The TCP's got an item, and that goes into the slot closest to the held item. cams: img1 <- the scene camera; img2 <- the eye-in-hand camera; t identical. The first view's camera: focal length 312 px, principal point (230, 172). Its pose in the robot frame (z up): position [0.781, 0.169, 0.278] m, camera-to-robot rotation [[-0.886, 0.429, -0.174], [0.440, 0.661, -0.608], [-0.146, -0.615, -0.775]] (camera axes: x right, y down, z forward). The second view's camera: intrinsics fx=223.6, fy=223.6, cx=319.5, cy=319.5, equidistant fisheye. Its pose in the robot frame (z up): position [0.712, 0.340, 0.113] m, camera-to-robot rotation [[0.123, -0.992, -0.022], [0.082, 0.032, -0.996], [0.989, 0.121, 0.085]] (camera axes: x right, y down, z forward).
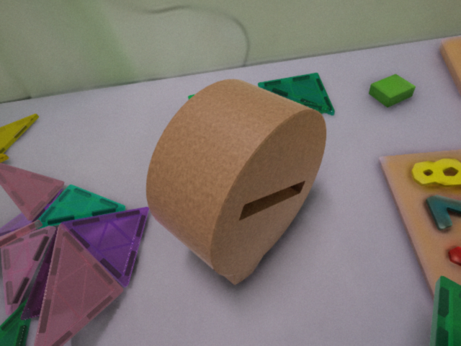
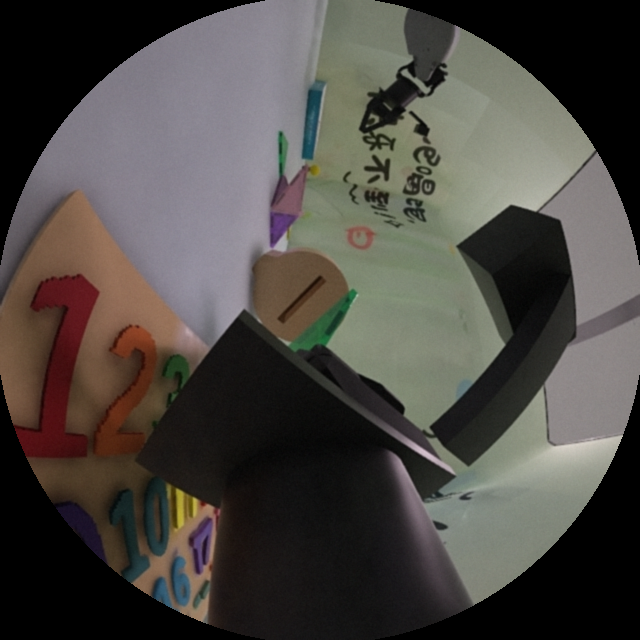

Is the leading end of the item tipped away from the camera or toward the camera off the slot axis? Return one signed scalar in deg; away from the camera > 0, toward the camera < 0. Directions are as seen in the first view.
-2.8

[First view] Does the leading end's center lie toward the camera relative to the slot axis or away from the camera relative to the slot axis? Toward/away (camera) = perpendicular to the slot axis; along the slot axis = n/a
Toward

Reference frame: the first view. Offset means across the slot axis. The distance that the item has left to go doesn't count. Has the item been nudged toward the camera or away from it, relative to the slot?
Toward it

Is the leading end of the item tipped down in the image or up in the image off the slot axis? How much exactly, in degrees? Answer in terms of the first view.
Down, 1.5°

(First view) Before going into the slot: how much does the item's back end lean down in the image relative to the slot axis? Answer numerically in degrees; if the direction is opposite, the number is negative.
-1.5
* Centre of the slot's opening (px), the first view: (276, 197)
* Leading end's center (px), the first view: (434, 315)
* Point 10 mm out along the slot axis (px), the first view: (289, 205)
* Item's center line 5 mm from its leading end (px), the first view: (447, 323)
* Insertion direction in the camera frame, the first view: [-0.74, -0.45, 0.50]
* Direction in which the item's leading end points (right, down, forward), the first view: [-0.77, -0.45, 0.46]
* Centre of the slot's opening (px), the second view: (300, 300)
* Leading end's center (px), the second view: (320, 320)
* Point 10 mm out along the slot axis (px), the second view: (300, 303)
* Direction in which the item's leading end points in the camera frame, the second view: [0.01, -0.43, 0.90]
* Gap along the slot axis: 95.5 mm
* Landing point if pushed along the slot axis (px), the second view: (318, 288)
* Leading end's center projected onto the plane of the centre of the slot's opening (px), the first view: (256, 201)

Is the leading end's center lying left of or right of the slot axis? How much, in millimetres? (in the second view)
Right, 19.9 mm
